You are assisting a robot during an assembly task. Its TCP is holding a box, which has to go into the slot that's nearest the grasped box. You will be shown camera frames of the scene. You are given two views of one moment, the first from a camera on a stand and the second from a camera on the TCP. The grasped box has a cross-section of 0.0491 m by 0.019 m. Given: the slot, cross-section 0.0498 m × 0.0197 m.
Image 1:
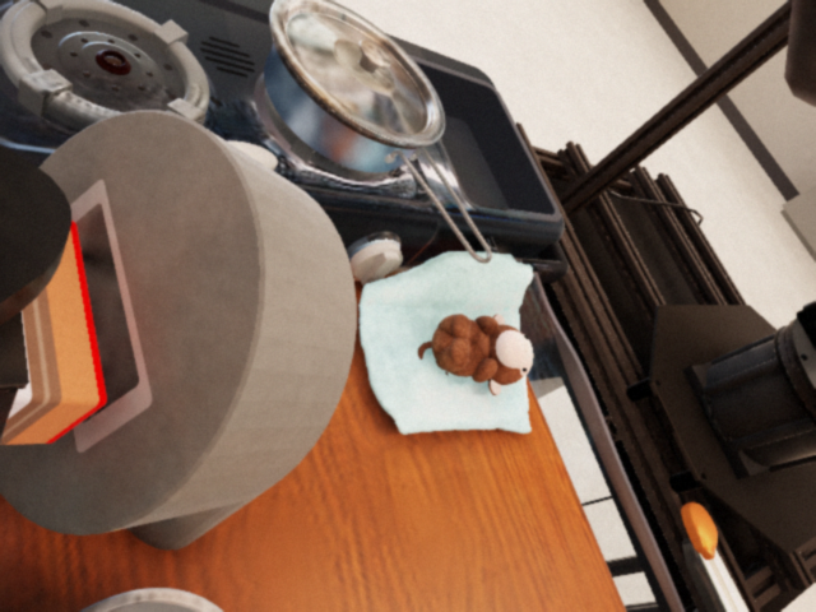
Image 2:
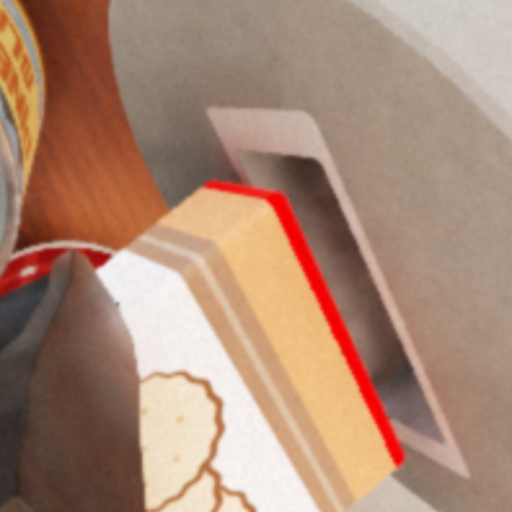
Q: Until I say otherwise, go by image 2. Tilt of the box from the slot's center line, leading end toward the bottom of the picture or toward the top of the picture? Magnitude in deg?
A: Down, 1.3°
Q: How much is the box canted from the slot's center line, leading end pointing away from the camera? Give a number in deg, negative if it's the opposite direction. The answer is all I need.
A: 1.0
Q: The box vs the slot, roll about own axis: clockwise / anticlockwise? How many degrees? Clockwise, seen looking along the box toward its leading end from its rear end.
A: Anticlockwise, 0.7°
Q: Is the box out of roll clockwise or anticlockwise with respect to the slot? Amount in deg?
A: Anticlockwise, 0.7°
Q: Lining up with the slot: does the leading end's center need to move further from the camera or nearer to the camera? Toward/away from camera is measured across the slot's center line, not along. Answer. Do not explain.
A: Nearer
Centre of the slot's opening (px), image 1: x=91, y=308
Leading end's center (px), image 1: x=67, y=327
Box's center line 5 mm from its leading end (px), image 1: x=45, y=323
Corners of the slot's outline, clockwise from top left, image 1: x=48, y=241, x=100, y=201, x=141, y=388, x=80, y=424
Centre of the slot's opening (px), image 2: x=346, y=306
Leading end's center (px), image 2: x=317, y=324
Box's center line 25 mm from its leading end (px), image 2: x=181, y=435
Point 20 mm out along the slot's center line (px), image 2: x=234, y=402
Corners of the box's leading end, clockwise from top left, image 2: x=209, y=168, x=288, y=189, x=413, y=464, x=337, y=417
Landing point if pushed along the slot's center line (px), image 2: x=332, y=311
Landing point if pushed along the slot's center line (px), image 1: x=78, y=329
